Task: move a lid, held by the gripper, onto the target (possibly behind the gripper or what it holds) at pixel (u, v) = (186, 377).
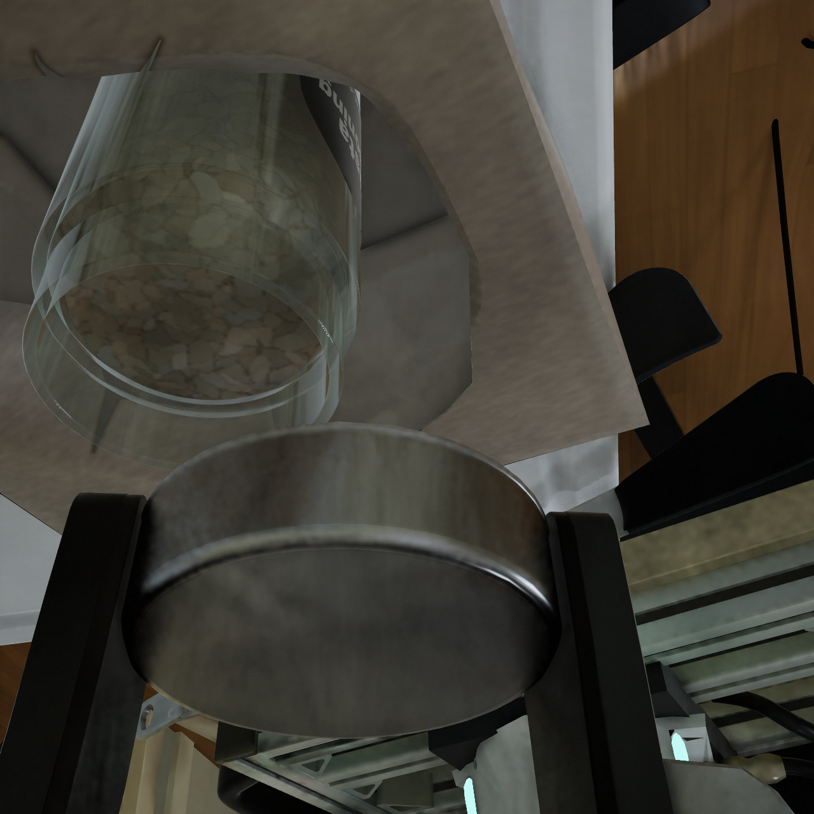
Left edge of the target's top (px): (21, 361)
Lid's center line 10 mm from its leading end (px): (344, 632)
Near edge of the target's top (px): (186, 253)
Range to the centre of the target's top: 11.3 cm
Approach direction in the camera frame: [-0.03, -0.74, 0.67]
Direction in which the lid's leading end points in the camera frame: [-0.02, -0.75, 0.66]
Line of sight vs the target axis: 47°
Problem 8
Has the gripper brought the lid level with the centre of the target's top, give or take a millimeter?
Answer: No
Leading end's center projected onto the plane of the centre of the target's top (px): (348, 398)
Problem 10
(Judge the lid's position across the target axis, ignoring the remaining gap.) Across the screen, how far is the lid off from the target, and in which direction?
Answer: 20 mm to the right
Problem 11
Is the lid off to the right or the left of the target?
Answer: It's off to the right.
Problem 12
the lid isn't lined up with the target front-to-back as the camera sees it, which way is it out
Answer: back, away from the camera
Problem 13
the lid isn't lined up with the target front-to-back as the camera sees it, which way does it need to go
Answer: forward, toward the camera
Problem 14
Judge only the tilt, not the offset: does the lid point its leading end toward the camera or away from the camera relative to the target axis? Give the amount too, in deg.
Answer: Toward, 1°
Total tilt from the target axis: 1°
